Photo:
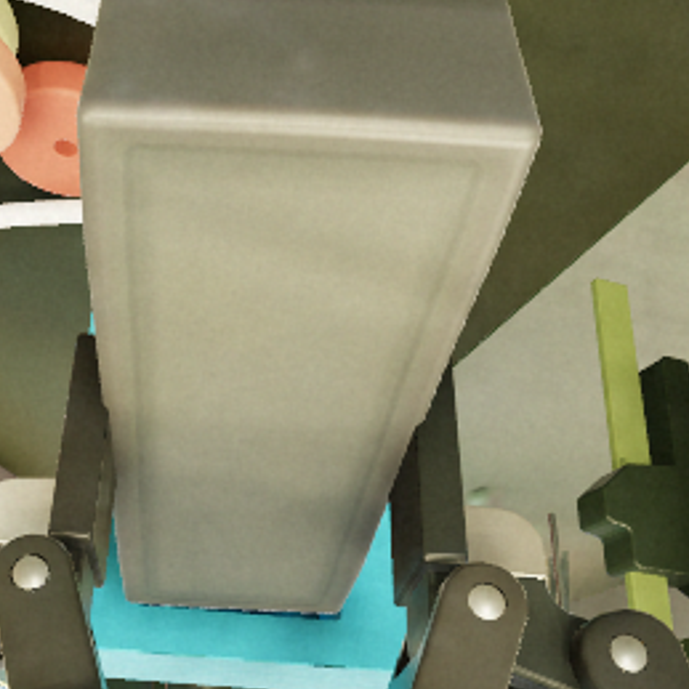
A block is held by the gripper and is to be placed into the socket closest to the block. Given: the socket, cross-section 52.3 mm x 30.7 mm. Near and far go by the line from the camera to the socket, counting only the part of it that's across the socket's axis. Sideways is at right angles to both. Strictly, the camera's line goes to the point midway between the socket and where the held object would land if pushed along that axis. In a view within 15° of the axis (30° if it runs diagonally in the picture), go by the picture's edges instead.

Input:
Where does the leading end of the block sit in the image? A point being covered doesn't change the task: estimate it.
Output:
[233, 555]
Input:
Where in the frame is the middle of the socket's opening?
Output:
[238, 552]
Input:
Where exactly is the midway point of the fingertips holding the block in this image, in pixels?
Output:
[260, 363]
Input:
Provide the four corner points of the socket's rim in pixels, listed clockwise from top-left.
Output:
[138, 485], [341, 504], [341, 621], [128, 604]
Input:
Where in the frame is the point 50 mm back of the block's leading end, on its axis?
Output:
[251, 433]
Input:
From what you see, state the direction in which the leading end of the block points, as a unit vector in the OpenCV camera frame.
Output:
[-0.03, 0.52, 0.85]
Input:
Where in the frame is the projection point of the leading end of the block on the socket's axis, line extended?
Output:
[242, 544]
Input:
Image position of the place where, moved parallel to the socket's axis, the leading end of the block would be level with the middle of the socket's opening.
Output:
[230, 563]
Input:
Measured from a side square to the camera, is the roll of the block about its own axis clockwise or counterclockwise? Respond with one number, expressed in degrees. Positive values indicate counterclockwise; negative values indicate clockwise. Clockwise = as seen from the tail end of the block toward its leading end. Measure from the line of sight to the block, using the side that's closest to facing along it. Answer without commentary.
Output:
6
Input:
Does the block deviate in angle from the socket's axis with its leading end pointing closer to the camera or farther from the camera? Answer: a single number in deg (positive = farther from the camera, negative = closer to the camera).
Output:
-8
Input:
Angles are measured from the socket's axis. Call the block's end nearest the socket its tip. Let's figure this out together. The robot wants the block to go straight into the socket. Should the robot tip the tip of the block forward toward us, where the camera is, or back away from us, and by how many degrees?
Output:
Back away from us, 8 degrees.
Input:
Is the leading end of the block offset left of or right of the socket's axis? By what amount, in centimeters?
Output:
Left, 0.08 cm
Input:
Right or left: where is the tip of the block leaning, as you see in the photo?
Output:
right
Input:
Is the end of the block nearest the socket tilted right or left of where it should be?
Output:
right
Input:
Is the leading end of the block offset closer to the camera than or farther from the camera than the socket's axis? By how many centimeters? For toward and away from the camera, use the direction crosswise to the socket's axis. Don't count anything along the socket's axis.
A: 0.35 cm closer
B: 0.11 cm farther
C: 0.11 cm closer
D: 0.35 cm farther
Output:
A
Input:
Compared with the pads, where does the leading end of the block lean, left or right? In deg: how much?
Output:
Left, 1°
